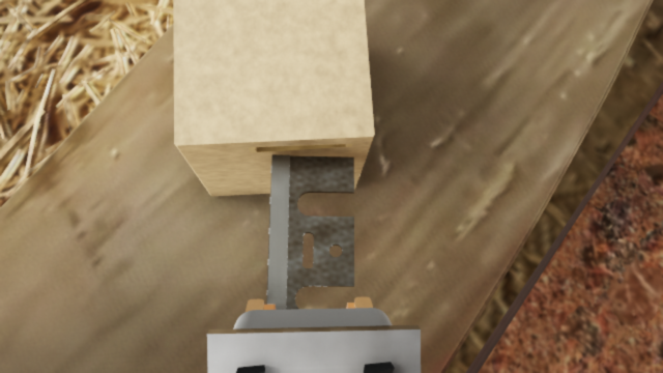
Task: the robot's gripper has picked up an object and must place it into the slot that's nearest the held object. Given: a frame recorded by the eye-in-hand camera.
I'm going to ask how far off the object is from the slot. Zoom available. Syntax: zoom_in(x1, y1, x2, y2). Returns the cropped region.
zoom_in(220, 110, 430, 320)
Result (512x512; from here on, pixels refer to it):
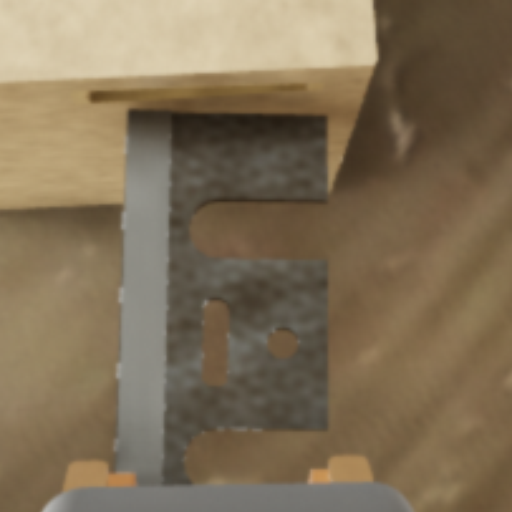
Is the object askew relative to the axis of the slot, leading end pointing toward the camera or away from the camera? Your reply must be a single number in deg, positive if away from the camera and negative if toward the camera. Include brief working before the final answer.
If it were straight, the object would be seen about 74° from end-on
It's seen about 72° from end-on
Its back end leans 74 - 72 = 2° toward the camera, so its leading end points away from the camera
=> +2
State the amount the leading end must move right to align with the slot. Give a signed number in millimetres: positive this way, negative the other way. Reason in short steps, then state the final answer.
Leading end at [226, 114], slot at [197, 92]
Gap along the axis ≈ 2.4 mm
Pushed straight in, it lands at [225, 95]
Its miss has a component of 28.1 px right
Scale that way ≈ 8.16 px/mm
Offset = 28.1 / 8.16 = 3.4 mm
=> -3.4
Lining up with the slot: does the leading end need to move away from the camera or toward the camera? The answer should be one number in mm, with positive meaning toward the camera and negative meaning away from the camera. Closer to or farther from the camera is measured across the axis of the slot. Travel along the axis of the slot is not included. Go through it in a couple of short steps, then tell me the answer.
Leading end at [226, 114], slot at [197, 92]
Gap along the axis ≈ 2.4 mm
Pushed straight in, it lands at [225, 95]
Its miss has a component of 4.8 px away from the camera
Scale that way ≈ 2.3 px/mm
Offset = 4.8 / 2.3 = 2.1 mm
=> +2.1
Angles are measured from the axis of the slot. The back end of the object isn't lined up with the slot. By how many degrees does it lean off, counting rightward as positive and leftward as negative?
-4°
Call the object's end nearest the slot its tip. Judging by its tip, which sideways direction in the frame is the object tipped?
Right
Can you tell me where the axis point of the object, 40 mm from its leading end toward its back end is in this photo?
[221, 442]
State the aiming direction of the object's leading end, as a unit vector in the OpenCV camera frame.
[0.01, -0.96, 0.27]
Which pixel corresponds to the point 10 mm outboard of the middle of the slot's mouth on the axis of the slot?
[201, 172]
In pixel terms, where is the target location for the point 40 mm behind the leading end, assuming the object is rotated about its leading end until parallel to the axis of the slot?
[245, 443]
